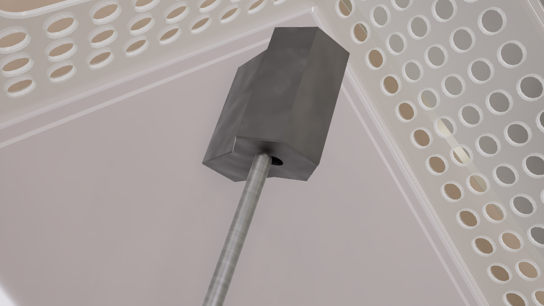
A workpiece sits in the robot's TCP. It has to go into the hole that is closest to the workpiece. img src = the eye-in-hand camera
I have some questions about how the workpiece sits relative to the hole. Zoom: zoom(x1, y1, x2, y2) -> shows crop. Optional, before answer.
zoom(210, 120, 360, 270)
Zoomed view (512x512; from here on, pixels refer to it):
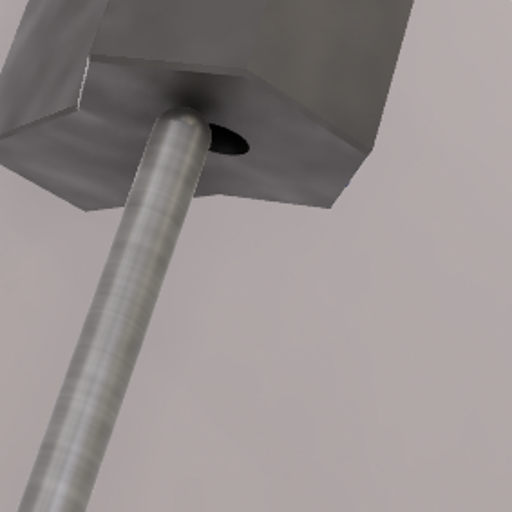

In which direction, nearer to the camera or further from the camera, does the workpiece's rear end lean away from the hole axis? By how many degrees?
0°

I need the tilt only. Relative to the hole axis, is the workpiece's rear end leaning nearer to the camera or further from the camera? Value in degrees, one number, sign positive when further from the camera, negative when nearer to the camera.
0

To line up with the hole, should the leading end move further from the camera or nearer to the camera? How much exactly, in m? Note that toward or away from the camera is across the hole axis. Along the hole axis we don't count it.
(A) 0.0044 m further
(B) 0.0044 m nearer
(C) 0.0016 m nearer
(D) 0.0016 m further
A

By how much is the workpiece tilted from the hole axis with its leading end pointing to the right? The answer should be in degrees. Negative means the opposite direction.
1

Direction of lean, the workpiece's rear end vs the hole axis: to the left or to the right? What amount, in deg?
left, 1°

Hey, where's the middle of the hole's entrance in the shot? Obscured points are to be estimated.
(215, 138)

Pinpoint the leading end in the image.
(190, 110)

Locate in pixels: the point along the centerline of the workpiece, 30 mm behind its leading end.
(72, 451)

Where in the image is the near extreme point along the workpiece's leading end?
(193, 100)

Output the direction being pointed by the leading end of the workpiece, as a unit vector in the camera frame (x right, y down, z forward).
[0.30, -0.87, 0.40]

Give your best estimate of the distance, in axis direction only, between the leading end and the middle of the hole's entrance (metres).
0.0001 m

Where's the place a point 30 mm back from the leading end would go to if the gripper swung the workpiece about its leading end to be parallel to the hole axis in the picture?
(78, 454)

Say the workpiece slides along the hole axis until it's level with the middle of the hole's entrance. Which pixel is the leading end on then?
(190, 109)

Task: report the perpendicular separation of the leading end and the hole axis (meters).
0.0052 m

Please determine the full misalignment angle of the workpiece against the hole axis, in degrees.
1°
